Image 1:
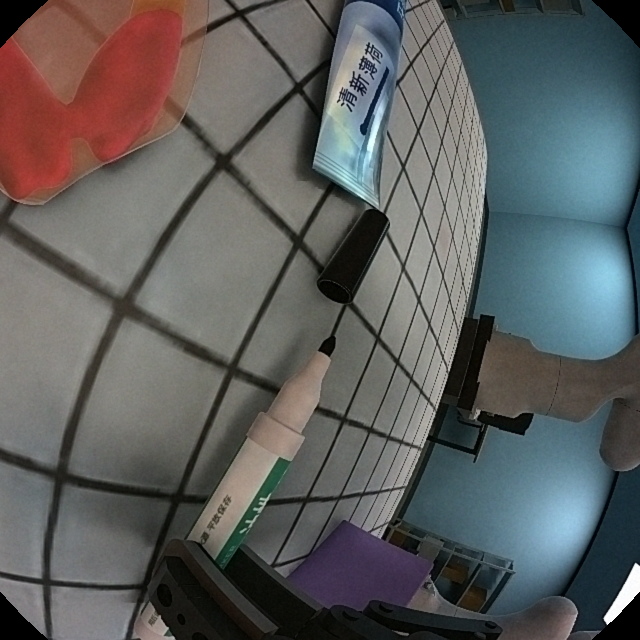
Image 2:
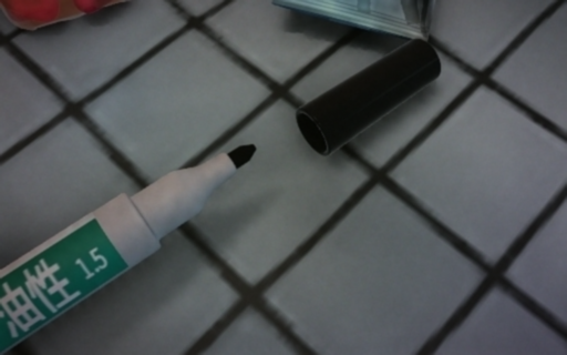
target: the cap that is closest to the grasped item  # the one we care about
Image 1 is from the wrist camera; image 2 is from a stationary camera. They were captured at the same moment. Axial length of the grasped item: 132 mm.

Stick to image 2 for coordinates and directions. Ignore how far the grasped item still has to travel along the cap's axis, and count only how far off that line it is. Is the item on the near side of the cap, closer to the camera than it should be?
Yes
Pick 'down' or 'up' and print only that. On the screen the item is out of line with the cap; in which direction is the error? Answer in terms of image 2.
up
